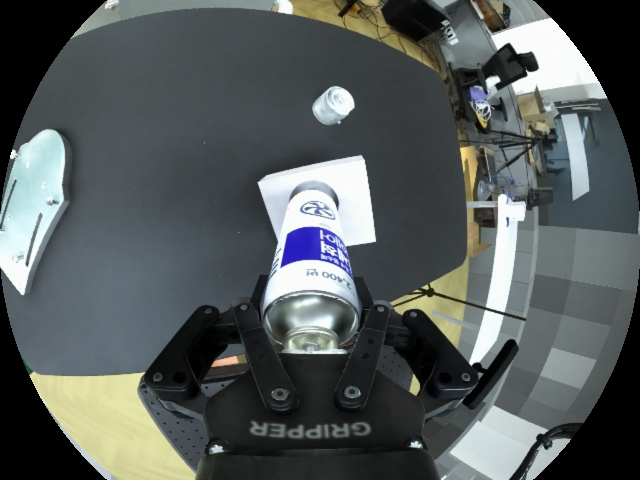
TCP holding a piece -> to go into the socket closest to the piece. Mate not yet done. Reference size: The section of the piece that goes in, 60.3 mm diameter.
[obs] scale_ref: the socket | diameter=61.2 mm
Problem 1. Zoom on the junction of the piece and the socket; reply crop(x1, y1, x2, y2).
crop(120, 130, 400, 410)
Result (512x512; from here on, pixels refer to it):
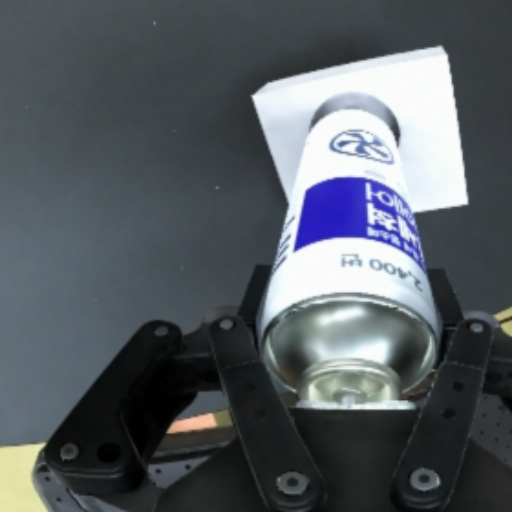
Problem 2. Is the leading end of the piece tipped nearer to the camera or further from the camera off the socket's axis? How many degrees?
2° further
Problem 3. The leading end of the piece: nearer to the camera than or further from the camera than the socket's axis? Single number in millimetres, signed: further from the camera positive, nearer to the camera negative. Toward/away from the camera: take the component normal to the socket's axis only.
8.5
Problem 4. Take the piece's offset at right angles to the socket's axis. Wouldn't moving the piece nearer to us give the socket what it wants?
Yes
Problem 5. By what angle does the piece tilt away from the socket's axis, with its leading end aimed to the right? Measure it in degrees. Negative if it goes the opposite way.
-6
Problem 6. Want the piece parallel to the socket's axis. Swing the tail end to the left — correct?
yes
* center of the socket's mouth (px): [354, 136]
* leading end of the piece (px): [351, 150]
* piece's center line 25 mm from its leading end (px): [350, 166]
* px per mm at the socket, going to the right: 1.5
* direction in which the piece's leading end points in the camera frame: [-0.03, -0.51, 0.86]
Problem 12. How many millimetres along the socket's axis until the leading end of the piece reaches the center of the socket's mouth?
Hard to tell from this far: about 0 to 23 mm. A closer look would help.
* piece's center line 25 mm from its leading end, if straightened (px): [346, 166]
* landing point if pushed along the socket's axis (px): [351, 147]
